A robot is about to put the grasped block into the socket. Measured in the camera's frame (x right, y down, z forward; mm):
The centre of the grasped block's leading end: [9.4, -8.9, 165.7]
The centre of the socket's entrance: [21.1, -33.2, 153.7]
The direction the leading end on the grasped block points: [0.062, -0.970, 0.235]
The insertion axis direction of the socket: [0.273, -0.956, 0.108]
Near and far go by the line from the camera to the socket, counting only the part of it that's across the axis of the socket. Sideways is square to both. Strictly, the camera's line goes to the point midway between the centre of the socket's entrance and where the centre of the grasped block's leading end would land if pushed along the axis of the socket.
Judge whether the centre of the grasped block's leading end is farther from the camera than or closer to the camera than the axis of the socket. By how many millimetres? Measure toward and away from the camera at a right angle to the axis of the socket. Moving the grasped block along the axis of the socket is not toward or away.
14.5 mm farther

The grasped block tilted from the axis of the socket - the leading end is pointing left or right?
left

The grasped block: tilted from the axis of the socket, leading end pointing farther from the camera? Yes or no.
yes

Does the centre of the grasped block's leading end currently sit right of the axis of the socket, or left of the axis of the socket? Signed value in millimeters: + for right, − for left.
-5.3
